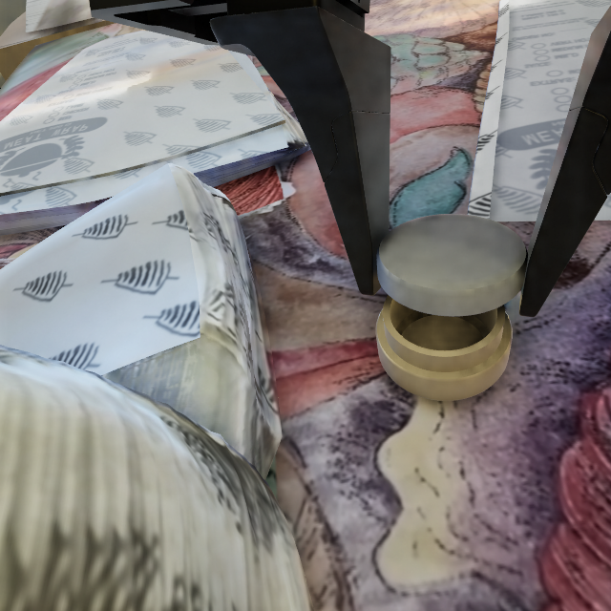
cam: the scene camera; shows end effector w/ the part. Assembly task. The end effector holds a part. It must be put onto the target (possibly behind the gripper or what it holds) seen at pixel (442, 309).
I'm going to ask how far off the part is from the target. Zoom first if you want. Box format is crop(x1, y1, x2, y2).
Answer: crop(300, 180, 530, 410)
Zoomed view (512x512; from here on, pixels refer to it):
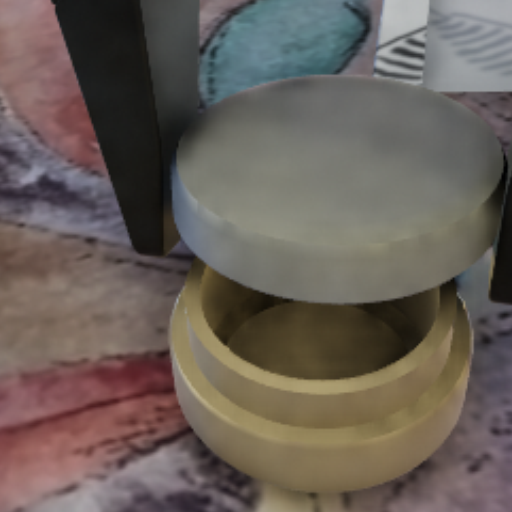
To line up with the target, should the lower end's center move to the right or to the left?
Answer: Left
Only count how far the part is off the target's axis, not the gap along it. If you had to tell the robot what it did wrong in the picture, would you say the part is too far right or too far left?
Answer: I'd say it's too far right.
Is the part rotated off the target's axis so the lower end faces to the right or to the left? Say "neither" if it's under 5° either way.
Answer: neither
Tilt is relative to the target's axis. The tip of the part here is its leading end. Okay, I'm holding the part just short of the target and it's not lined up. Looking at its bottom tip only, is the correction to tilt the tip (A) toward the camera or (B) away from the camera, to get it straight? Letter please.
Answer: B
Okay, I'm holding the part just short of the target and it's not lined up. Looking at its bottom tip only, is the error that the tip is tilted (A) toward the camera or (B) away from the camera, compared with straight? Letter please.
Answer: A
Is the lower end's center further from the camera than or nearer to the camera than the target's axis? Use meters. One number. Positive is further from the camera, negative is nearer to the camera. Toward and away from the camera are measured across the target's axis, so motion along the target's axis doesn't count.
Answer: 0.0065
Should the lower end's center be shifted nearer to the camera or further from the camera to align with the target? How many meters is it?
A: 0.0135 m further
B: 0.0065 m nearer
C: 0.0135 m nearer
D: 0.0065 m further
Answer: B
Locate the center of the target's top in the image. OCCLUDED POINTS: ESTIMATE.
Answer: [316, 289]
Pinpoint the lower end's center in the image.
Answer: [330, 205]
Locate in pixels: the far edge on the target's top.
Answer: [319, 199]
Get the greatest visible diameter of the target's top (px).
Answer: 274
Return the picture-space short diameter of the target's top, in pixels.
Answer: 195
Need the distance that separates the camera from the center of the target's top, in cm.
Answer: 14.2 cm
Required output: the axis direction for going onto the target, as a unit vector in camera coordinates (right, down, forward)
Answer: [0.19, 0.68, 0.71]
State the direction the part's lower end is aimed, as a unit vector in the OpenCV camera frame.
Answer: [0.13, 0.78, 0.62]
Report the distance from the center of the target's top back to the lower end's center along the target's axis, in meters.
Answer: 0.0086
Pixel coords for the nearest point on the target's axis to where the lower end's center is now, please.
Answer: [317, 241]
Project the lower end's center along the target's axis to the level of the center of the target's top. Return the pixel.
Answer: [328, 253]
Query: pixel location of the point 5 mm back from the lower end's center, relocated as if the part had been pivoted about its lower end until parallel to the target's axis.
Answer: [331, 175]
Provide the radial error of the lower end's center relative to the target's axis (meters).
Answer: 0.0066
